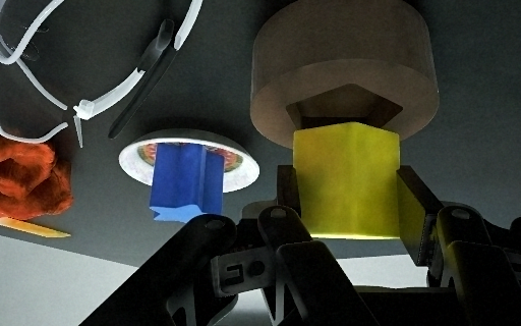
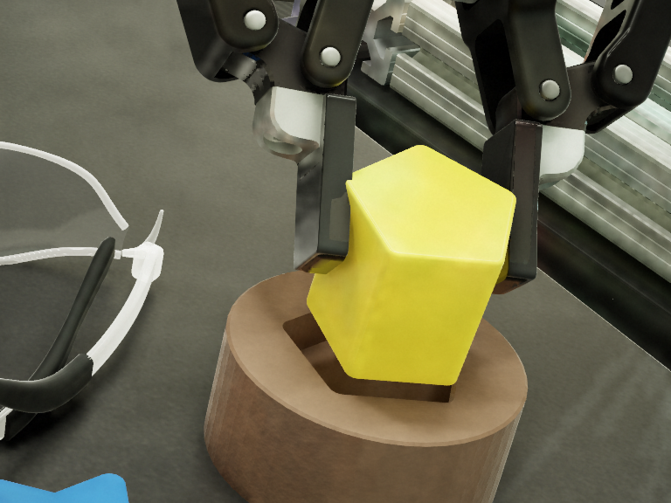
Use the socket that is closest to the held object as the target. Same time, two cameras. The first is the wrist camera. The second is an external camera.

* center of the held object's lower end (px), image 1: (343, 136)
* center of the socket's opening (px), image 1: (341, 116)
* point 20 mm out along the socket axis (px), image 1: (343, 162)
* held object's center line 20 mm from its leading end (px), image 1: (343, 186)
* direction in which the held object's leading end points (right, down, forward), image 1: [0.04, -0.98, 0.20]
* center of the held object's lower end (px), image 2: (391, 328)
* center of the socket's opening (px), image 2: (378, 349)
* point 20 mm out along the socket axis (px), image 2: (397, 279)
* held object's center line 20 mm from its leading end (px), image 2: (413, 267)
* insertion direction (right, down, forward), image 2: [-0.21, 0.85, 0.49]
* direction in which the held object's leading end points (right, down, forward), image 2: [-0.23, 0.72, 0.65]
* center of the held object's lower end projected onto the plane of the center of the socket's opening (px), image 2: (383, 355)
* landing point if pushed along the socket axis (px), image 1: (342, 119)
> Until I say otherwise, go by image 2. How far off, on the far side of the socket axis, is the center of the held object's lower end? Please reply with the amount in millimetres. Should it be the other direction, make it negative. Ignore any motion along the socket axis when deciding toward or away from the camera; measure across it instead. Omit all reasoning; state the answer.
-1.8
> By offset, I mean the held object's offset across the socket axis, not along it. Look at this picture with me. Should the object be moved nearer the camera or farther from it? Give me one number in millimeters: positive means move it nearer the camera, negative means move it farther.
-1.8 mm
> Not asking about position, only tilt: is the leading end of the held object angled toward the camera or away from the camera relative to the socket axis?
away
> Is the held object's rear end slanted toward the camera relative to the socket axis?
yes
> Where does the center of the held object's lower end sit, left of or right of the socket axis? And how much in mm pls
1.6 mm right
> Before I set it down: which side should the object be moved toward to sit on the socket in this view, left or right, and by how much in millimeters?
Left, 1.6 millimeters
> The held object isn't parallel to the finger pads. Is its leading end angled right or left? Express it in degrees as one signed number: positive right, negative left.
2
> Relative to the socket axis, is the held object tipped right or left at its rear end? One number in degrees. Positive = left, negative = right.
-3
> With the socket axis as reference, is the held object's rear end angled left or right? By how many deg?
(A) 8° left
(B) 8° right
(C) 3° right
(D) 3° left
C
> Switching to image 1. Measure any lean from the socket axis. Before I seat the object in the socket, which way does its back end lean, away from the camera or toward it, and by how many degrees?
Away from the camera, by 12 degrees.
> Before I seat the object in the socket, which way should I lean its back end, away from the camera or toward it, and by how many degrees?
Toward the camera, by 12 degrees.
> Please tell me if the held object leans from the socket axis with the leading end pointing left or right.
right
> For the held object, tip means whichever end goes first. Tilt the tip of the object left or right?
Left
